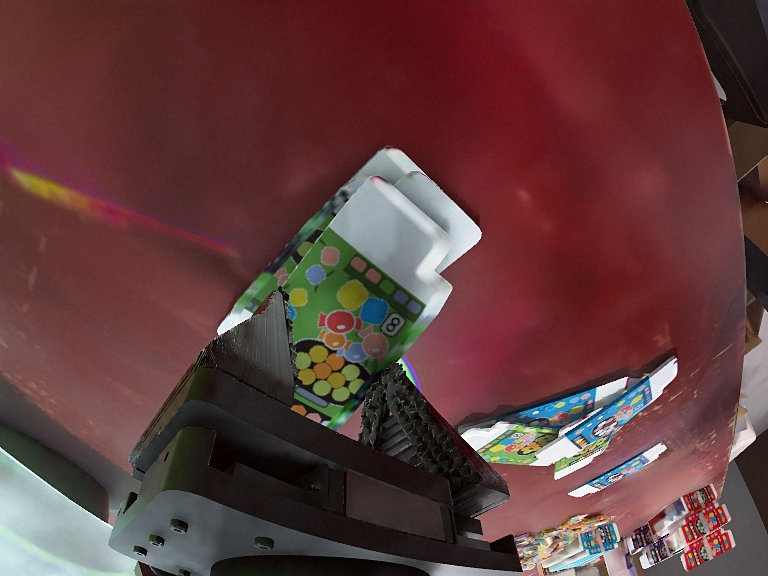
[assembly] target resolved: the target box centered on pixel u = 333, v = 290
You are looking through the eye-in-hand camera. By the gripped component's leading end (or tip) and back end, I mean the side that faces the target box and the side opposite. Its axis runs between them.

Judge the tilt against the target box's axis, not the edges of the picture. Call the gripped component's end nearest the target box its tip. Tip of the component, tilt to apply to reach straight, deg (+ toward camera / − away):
20.5°
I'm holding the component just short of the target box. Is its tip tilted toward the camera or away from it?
Away from the camera.
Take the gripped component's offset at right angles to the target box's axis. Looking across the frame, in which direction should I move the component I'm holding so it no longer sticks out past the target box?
To the right.
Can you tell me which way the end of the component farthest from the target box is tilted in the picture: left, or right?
Right
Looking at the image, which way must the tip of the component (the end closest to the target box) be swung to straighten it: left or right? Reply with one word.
right
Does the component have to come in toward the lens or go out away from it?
in
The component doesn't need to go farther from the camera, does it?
No, it doesn't.
